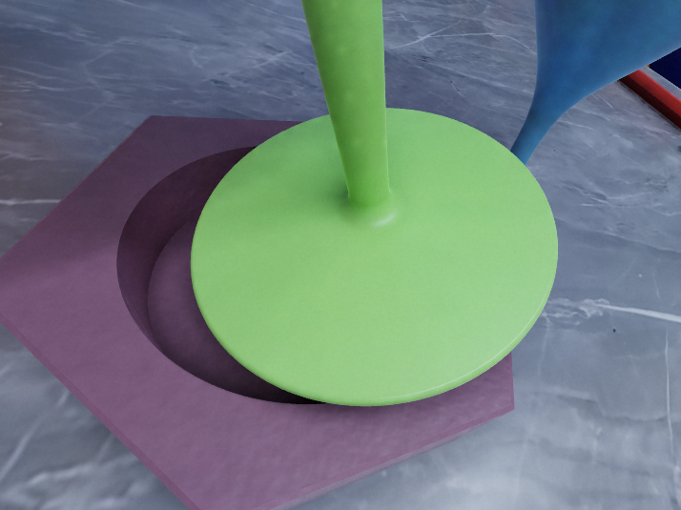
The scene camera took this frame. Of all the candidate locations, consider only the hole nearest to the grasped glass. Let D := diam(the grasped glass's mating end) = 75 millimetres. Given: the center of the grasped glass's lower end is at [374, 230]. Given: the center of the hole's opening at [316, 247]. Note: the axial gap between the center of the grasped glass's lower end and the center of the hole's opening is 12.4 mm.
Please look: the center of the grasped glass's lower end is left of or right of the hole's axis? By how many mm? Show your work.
Lower end at [374, 230], hole at [316, 247]
Gap along the axis ≈ 12.4 mm
Pushed straight in, it lands at [365, 269]
Its miss has a component of 51.7 px right
Scale that way ≈ 4.19 px/mm
Offset = 51.7 / 4.19 = 12.3 mm
Final answer: 12.3 mm right
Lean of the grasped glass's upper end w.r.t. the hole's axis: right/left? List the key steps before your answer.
Lower end at [374, 230]
30 mm back along its center line: [351, 62]
If it were straight, that would be at [414, 58]
The difference has a component of 63.5 px left
At about 7.98 px/mm, that's 63.5 / 7.98 = 8.0 mm
Its upper end leans asin(8.0 / 30) = 15° that way, so its lower end points right
Final answer: left
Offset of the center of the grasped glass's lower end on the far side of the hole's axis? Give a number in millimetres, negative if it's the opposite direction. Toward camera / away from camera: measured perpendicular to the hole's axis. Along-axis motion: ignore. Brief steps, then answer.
Lower end at [374, 230], hole at [316, 247]
Gap along the axis ≈ 12.4 mm
Pushed straight in, it lands at [365, 269]
Its miss has a component of 12.2 px towards the camera
Scale that way ≈ 3.1 px/mm
Offset = 12.2 / 3.1 = 3.9 mm
Final answer: -3.9
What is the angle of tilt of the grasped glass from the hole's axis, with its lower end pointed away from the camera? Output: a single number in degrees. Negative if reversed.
6
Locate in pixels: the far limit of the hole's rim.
[333, 152]
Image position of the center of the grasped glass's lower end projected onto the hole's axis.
[317, 205]
